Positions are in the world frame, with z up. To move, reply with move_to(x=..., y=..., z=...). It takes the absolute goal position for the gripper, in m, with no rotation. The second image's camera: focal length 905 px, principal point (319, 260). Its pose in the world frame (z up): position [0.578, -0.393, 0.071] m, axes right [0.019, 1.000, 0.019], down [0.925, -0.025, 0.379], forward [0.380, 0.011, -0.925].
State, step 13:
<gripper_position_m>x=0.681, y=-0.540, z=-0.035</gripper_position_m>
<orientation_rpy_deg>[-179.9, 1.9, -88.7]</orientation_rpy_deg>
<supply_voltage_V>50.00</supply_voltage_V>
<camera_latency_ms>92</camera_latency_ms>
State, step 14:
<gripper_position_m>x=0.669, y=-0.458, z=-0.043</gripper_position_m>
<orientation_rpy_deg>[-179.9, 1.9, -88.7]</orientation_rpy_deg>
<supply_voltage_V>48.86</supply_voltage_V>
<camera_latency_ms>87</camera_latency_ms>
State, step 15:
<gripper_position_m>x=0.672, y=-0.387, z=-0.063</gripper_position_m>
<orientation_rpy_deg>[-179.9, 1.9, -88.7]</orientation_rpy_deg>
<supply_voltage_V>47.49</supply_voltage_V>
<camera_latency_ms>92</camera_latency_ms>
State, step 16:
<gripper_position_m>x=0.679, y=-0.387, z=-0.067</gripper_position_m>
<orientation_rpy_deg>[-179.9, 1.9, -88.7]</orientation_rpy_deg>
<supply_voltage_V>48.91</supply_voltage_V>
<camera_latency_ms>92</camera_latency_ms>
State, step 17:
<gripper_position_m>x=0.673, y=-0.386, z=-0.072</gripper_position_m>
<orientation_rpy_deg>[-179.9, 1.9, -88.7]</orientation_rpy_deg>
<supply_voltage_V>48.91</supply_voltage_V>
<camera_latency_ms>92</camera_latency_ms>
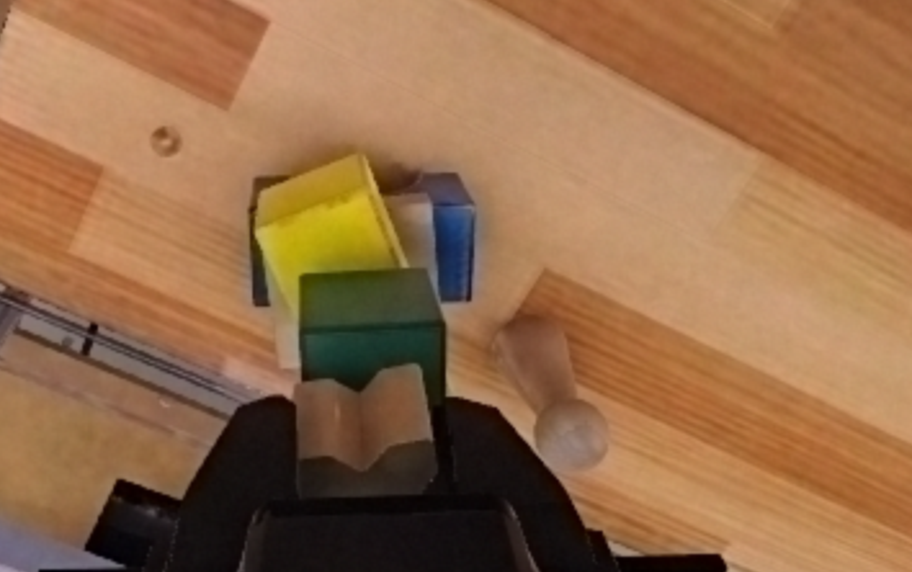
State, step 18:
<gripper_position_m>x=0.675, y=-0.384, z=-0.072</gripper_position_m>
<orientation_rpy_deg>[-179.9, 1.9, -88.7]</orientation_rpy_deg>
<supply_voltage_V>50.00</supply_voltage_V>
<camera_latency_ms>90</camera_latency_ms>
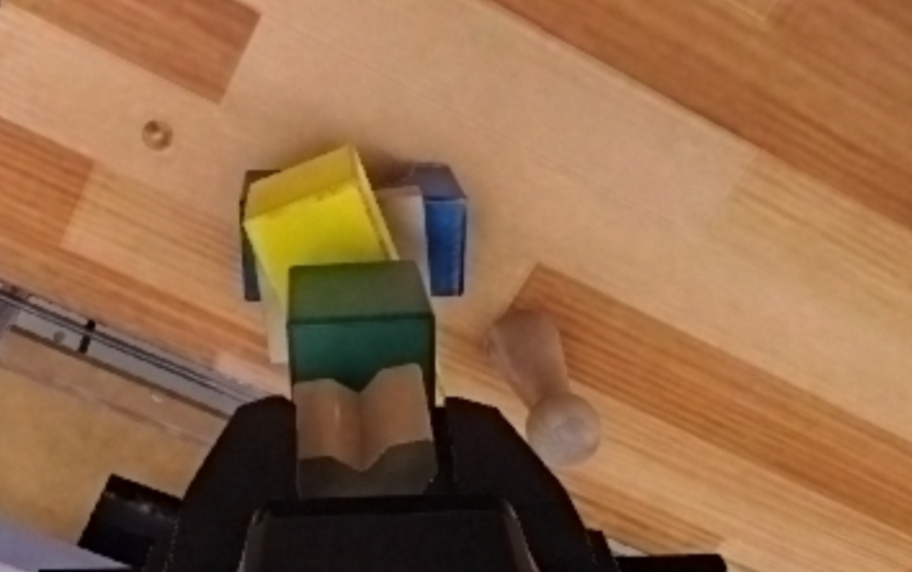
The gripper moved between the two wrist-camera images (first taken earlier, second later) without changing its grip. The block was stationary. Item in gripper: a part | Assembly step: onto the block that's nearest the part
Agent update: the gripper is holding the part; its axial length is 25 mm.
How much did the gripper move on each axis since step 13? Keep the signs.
x=-0.006, y=0.156, z=-0.037
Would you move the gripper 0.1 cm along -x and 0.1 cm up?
move_to(x=0.674, y=-0.384, z=-0.071)
